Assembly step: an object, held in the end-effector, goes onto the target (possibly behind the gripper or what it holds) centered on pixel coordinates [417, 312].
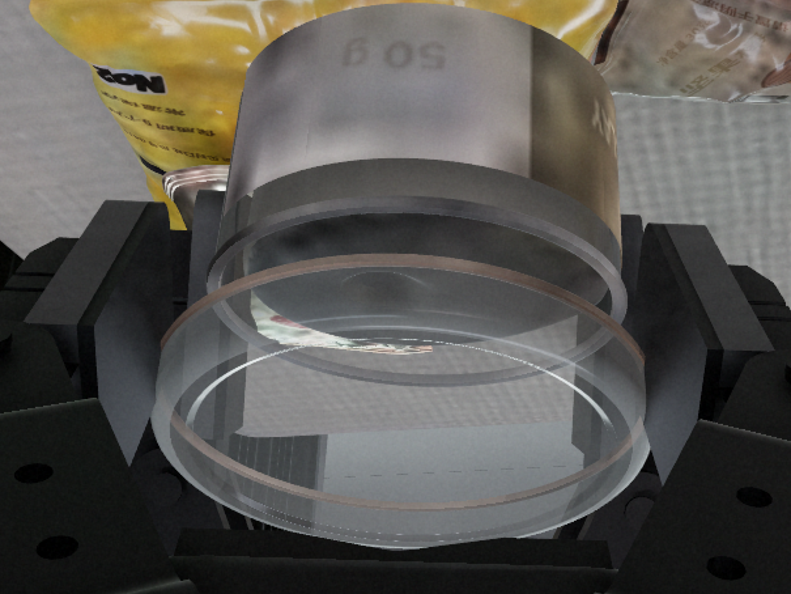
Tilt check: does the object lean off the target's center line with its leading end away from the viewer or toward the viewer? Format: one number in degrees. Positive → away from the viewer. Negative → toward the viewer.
8

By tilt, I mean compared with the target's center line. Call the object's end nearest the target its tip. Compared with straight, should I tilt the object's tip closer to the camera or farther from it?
Closer to the camera.
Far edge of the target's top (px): (413, 390)
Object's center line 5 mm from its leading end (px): (403, 432)
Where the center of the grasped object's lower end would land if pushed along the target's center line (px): (410, 278)
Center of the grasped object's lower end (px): (405, 397)
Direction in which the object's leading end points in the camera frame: [0.02, -0.82, 0.58]
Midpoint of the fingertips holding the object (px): (405, 293)

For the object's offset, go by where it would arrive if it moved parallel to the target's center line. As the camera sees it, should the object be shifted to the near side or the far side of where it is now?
the far side

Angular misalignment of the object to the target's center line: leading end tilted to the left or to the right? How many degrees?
0°
